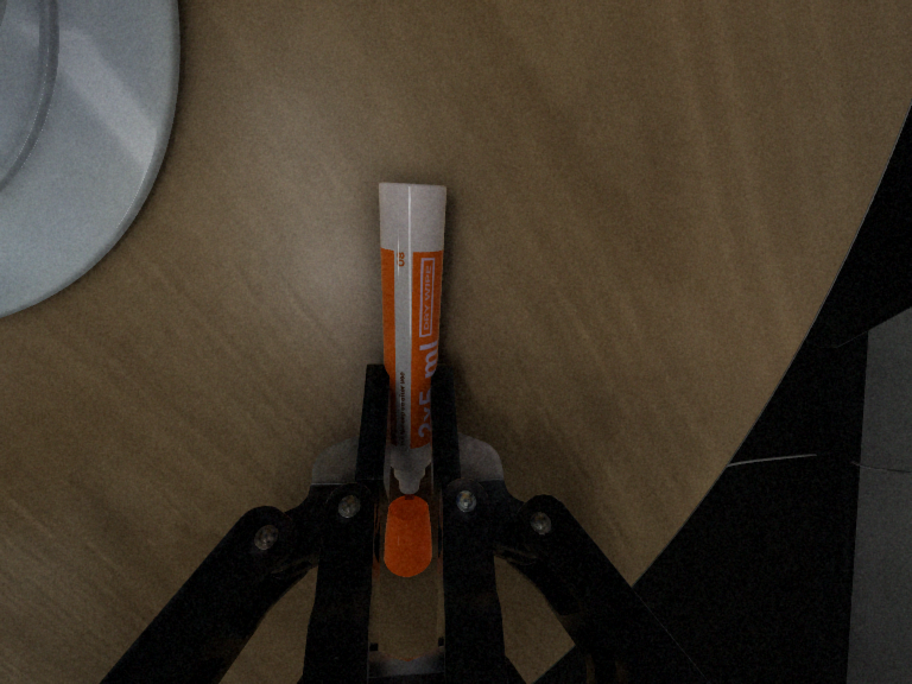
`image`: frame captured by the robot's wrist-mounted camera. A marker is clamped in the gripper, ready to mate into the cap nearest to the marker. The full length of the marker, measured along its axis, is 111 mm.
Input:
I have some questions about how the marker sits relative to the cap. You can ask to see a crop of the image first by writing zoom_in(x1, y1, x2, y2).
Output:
zoom_in(330, 410, 470, 550)
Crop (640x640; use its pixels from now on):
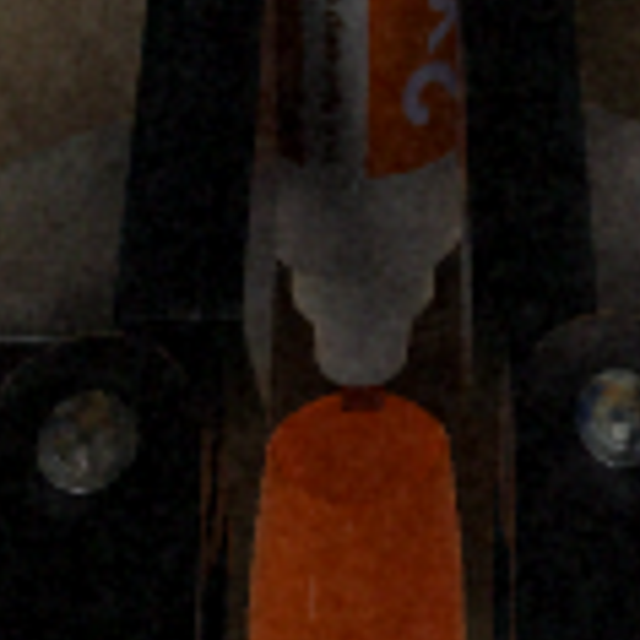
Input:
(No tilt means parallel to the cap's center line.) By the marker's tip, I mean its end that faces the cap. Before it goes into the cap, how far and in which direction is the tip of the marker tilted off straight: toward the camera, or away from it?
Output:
5° away from the camera
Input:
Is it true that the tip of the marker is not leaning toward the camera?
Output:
Yes
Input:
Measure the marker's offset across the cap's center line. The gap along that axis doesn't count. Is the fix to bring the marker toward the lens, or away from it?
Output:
Toward the lens, 2.1 mm.
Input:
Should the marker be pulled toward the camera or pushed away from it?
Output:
pulled
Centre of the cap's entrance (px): (358, 448)
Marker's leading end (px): (361, 403)
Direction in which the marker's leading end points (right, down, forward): [-0.05, 0.93, 0.37]
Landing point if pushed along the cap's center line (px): (360, 431)
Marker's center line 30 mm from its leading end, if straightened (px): (366, 80)
